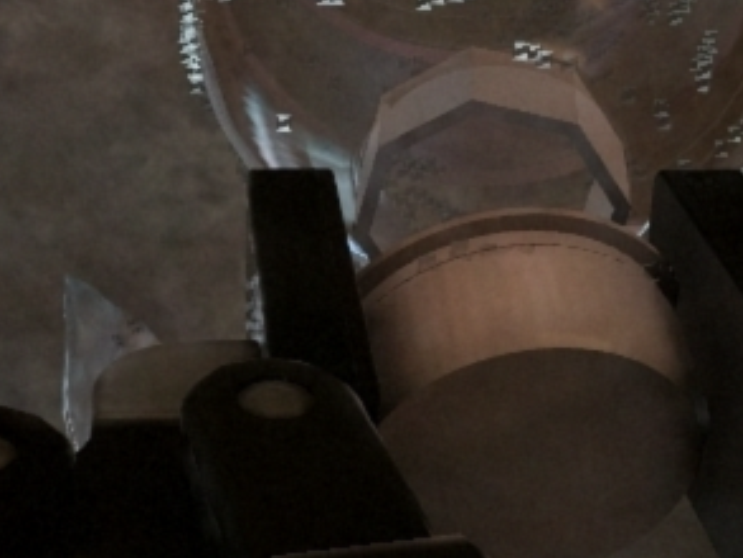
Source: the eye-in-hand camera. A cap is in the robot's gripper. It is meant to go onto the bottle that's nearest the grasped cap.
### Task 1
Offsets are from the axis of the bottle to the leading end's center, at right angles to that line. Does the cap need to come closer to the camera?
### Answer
No.
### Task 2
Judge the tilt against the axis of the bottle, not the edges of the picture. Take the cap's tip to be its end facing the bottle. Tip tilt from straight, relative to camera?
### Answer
12° toward the camera.
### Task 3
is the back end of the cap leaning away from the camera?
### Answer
yes
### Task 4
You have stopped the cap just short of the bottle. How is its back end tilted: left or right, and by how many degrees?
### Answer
Right, 11°
